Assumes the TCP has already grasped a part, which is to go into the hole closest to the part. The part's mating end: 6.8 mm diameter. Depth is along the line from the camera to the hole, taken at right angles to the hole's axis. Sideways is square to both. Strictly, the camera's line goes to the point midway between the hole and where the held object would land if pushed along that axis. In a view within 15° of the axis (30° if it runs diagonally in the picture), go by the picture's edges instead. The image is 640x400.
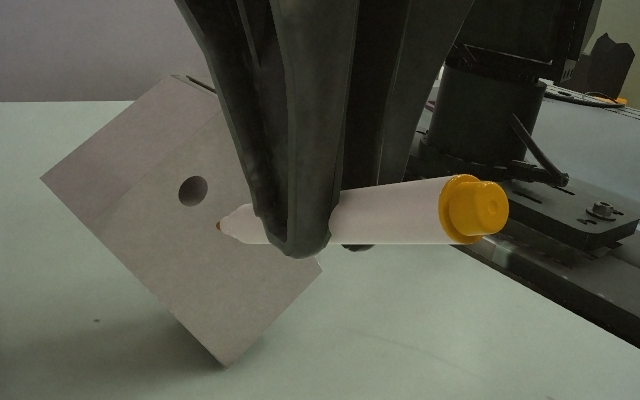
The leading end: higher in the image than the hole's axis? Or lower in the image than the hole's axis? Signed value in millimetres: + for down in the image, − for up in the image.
3.1

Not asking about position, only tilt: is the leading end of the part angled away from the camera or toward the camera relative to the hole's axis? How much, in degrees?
25° away

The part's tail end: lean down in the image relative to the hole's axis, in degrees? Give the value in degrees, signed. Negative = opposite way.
-15
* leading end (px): (219, 225)
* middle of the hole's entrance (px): (193, 191)
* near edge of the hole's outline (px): (182, 183)
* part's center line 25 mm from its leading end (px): (264, 222)
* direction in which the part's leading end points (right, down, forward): [-0.53, 0.06, 0.85]
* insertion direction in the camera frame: [-0.65, -0.38, 0.65]
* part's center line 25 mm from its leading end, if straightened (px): (280, 272)
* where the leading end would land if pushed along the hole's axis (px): (185, 200)
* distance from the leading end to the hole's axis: 3.1 mm
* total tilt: 29°
